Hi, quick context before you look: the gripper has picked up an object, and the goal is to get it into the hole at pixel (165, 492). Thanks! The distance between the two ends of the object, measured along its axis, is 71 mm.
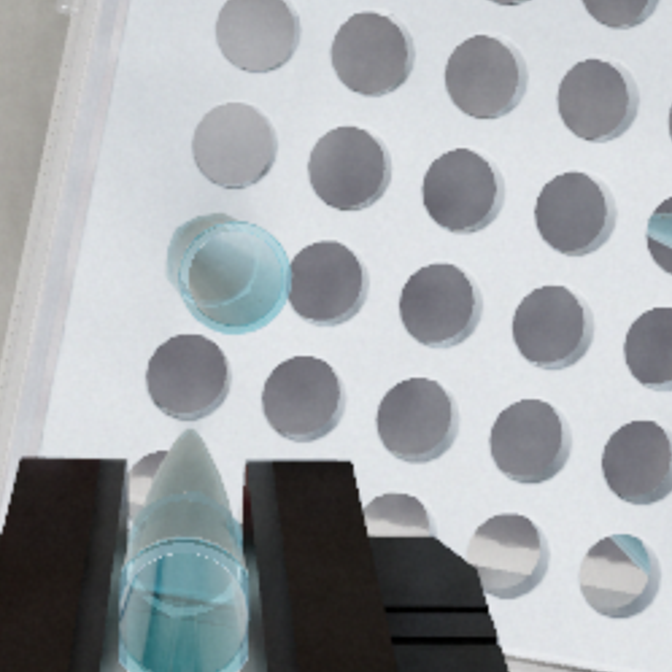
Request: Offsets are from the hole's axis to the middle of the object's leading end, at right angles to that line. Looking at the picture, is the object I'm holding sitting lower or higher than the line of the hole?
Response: higher
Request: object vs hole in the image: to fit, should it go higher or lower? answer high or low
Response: low
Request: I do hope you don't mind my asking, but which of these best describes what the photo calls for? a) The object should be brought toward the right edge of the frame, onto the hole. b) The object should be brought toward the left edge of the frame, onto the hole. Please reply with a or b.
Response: b
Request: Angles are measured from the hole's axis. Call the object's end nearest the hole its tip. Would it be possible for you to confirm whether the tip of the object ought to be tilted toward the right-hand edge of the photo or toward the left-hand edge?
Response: It ought to be tilted toward the left-hand edge.
